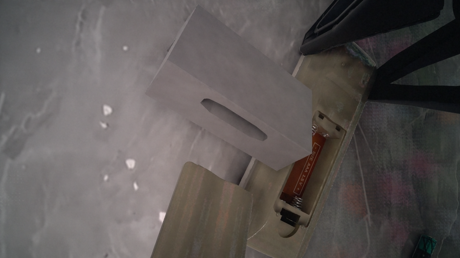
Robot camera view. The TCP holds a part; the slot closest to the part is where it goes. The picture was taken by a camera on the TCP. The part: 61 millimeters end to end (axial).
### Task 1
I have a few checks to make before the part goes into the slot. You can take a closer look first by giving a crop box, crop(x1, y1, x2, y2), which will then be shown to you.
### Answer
crop(80, 18, 320, 258)
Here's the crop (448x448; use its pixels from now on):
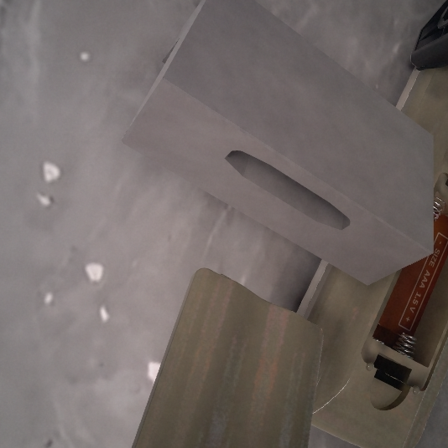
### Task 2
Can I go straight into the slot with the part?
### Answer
Yes. It's lined up and straight, so guide it straight in.
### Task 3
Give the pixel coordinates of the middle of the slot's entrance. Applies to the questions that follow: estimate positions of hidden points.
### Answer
x=290, y=192
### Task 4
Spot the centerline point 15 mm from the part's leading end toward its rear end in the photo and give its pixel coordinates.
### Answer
x=243, y=383
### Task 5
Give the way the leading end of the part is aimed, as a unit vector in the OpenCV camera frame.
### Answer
[0.18, -0.75, 0.64]
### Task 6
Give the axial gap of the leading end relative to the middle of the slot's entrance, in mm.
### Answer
22.2
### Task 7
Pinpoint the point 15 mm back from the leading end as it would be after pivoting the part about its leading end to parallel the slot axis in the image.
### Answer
x=242, y=383
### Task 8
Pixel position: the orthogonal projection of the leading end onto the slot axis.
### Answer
x=266, y=293
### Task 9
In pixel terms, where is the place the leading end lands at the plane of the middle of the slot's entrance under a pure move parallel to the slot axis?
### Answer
x=288, y=192
